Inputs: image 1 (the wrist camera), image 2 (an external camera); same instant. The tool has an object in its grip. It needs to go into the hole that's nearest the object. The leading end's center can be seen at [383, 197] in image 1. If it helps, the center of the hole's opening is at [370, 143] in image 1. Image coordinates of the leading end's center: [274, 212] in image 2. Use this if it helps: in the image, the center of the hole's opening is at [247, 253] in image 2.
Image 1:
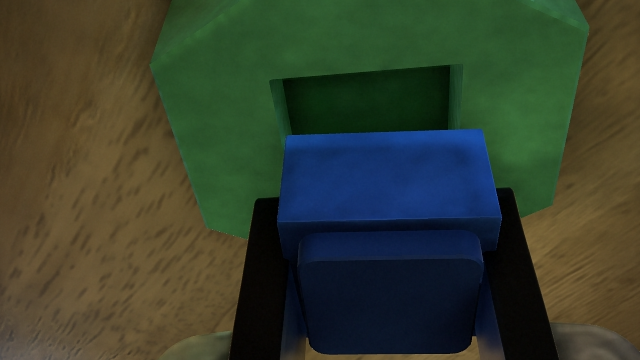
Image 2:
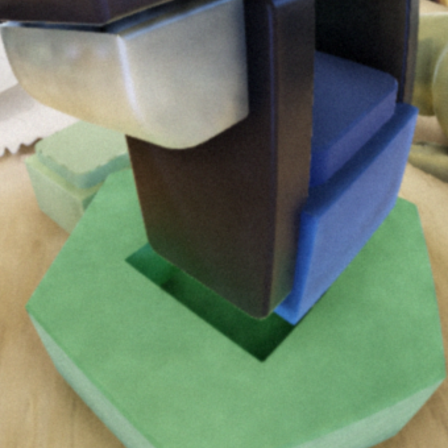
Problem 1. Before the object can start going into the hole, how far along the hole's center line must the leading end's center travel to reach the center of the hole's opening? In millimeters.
11 mm

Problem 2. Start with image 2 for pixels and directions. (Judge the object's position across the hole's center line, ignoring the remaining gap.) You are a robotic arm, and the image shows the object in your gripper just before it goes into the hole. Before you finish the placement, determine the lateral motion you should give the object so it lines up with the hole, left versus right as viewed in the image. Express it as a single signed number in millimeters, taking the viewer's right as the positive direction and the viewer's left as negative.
-4 mm

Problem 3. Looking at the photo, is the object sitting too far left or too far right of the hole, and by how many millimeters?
Too far right, 4 mm

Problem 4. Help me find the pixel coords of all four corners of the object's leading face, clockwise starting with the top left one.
[141, 218], [257, 140], [395, 205], [293, 326]

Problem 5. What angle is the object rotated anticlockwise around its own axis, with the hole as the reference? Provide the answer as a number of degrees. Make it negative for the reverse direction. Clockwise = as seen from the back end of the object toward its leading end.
-2

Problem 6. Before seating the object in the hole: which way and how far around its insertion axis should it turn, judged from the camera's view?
counterclockwise 2°

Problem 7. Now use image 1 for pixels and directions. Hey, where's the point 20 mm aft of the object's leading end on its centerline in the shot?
[387, 289]

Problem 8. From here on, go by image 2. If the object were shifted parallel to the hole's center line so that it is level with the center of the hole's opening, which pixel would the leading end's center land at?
[269, 257]

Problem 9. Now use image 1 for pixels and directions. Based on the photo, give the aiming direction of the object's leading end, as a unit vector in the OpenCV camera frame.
[0.04, -0.71, 0.70]

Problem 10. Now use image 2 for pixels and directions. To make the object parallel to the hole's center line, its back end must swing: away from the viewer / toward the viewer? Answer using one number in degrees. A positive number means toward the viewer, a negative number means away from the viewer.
-2

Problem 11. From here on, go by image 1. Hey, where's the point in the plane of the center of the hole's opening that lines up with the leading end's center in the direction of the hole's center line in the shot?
[380, 157]

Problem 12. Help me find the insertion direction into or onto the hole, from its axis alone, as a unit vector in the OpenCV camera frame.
[0.01, -0.70, 0.71]

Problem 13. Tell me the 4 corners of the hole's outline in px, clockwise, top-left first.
[268, 79], [463, 63], [456, 198], [294, 209]

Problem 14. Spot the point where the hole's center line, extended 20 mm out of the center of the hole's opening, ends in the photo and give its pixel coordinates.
[375, 223]

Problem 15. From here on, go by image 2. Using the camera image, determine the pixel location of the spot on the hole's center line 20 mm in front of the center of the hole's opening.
[252, 162]

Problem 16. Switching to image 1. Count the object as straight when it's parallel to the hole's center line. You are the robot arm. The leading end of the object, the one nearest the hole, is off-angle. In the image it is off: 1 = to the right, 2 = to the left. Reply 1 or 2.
1

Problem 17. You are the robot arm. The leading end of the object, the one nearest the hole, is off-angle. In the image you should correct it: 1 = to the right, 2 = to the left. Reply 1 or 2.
2
